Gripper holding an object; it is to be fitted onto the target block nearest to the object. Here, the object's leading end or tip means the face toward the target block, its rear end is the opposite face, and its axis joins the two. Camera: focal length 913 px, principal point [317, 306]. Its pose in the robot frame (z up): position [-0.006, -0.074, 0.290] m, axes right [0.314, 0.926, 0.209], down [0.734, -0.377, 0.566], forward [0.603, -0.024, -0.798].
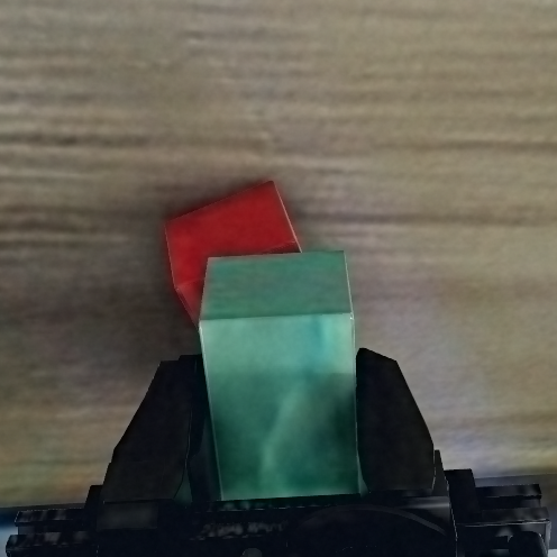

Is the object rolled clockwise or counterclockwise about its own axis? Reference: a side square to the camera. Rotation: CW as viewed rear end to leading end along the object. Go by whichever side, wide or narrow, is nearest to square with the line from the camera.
counterclockwise
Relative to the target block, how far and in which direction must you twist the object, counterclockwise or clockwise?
Twist it 17° counterclockwise.
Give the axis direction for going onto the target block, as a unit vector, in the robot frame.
[0.00, 0.00, -1.00]
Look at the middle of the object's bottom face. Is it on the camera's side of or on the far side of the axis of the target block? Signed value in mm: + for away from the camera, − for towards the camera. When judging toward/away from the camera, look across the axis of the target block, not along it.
-3
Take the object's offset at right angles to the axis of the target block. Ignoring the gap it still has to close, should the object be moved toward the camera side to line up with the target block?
No
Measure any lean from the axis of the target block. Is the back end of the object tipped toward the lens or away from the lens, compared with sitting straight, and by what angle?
Toward the lens, 9°
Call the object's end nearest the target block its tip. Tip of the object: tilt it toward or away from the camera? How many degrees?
Toward, 9°
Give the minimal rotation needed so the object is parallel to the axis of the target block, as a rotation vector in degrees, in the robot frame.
[-7, 10, 0]
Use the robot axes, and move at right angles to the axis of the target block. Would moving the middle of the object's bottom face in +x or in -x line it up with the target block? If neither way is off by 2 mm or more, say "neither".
+x
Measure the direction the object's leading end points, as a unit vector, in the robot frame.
[0.17, 0.13, -0.98]
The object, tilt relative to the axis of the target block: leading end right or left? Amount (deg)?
right, 8°
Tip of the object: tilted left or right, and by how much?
Right by 8°
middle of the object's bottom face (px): [285, 367]
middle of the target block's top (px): [279, 357]
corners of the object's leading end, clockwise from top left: [207, 257], [344, 248], [353, 464], [233, 472]
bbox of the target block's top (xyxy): [172, 238, 370, 458]
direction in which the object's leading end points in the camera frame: [-0.03, -0.48, 0.88]
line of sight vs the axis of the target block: 39°
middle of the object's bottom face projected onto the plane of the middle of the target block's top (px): [279, 348]
